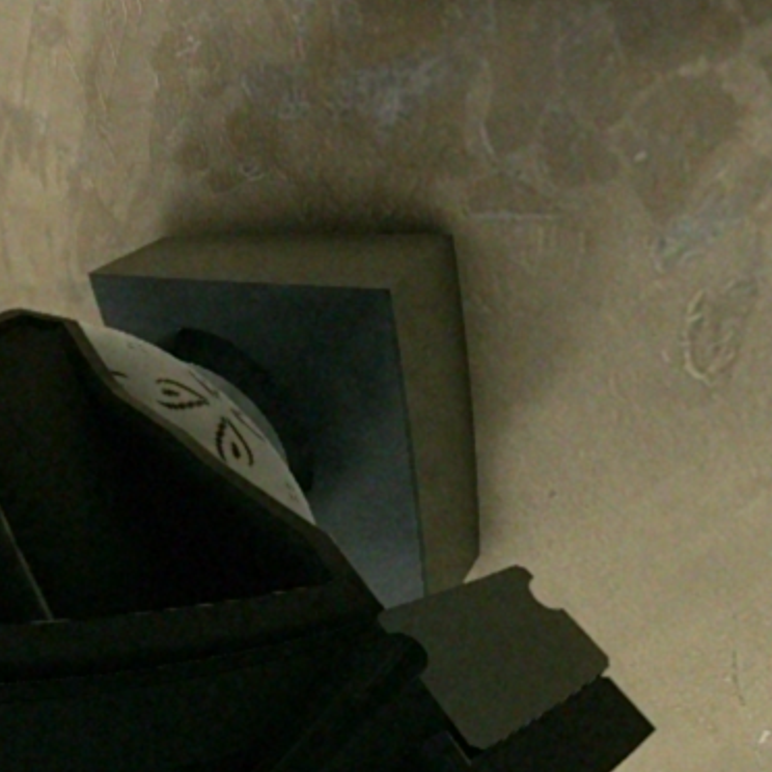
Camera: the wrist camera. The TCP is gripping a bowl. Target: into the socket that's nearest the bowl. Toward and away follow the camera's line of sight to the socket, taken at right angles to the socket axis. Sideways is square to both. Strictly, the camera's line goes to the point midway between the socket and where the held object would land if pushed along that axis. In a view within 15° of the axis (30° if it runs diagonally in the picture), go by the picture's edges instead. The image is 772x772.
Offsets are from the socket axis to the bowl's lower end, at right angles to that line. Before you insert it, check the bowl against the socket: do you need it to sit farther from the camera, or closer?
Farther
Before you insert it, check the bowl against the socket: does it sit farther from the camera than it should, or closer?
Closer
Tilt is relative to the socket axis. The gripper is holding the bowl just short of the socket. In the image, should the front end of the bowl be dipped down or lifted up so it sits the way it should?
down
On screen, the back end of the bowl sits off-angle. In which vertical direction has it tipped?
Down
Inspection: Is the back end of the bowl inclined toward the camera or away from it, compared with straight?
The back end is inclined 3° toward the camera.
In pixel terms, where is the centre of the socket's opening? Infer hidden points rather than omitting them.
[222, 427]
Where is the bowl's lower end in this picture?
[209, 440]
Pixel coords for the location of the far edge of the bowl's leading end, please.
[171, 469]
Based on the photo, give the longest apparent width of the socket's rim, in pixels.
219 px
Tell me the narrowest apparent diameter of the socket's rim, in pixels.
122 px
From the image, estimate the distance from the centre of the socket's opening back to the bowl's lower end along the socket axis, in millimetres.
10.3 mm
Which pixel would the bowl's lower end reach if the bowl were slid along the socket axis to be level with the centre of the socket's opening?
[234, 420]
